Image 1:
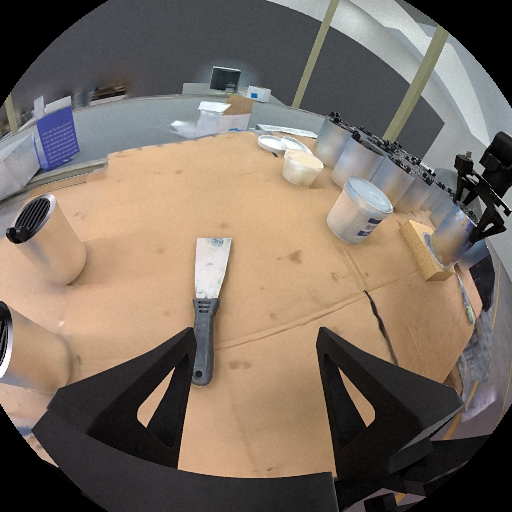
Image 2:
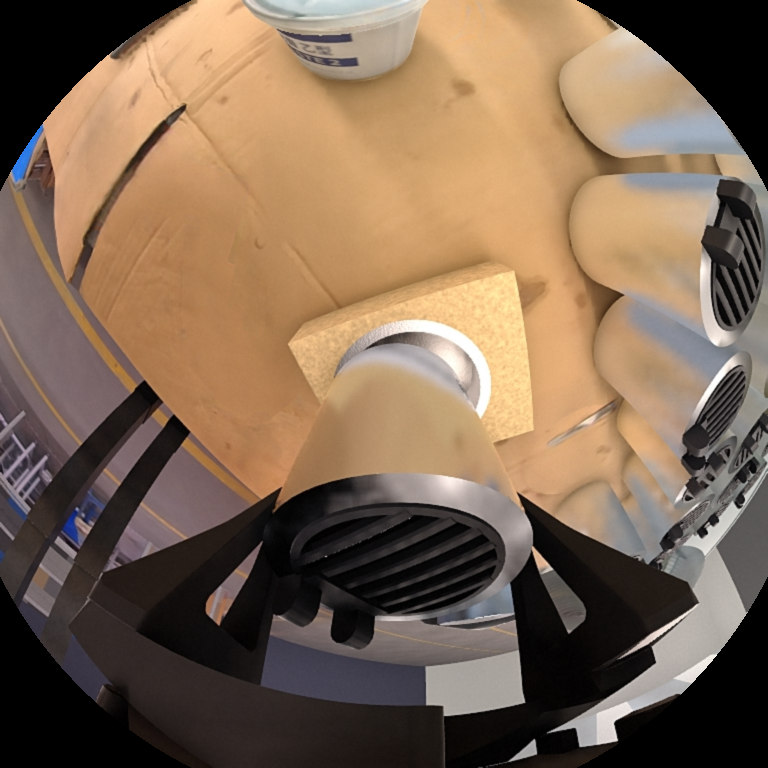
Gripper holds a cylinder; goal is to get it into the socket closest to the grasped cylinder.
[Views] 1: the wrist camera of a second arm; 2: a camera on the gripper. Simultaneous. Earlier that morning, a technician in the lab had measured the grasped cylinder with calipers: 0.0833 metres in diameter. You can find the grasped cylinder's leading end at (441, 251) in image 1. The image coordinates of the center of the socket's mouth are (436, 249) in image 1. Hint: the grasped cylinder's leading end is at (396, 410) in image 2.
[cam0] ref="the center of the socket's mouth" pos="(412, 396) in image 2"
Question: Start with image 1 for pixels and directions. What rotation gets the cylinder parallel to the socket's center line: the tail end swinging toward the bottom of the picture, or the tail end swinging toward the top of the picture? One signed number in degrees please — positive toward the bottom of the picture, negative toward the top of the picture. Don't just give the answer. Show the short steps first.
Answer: Leading end at (441, 251)
50 mm back along its center line: (454, 236)
If it were straight, that would be at (456, 237)
The difference has a component of 2.2 px toward the top of the picture
At about 0.48 px/mm, that's 2.2 / 0.48 = 4.6 mm
Its tail end leans asin(4.6 / 50) = 5° that way, so its leading end points toward the bottom of the picture
Answer: +5
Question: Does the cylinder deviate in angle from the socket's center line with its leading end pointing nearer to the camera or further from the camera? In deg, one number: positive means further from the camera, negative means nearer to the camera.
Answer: +7
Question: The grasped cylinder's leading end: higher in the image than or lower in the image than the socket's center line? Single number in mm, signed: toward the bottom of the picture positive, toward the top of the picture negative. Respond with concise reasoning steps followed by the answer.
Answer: Leading end at (441, 251), socket at (436, 249)
Gap along the axis ≈ 7.2 mm
Pushed straight in, it lands at (438, 253)
Its miss has a component of 5.0 px toward the bottom of the picture
Scale that way ≈ 0.45 px/mm
Offset = 5.0 / 0.45 = 11.1 mm
Answer: +11.1
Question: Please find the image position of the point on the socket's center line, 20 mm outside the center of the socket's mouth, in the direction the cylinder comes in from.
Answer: (442, 243)
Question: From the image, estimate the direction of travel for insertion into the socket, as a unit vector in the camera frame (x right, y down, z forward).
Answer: [-0.23, 0.57, 0.79]
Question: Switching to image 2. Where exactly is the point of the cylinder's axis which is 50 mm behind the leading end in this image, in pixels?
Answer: (397, 462)
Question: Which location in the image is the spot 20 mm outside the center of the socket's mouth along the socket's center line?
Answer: (414, 416)
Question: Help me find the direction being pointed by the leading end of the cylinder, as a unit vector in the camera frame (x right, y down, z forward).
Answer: [0.03, -0.38, 0.92]
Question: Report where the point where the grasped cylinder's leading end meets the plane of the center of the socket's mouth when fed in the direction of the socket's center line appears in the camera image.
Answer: (396, 404)
